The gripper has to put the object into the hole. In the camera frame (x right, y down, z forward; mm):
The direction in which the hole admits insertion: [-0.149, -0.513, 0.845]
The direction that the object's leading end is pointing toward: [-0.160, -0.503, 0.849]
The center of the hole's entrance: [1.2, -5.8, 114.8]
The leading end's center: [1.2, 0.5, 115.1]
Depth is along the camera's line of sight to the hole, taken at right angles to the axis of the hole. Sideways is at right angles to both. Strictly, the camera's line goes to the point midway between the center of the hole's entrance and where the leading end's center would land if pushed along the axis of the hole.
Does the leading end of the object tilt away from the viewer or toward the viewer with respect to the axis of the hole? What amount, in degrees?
0 degrees

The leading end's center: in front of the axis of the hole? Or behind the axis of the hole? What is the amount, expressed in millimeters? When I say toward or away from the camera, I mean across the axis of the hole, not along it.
5 mm behind

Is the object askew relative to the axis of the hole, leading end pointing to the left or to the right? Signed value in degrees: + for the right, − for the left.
-1

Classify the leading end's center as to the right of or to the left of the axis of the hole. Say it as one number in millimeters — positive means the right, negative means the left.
-2
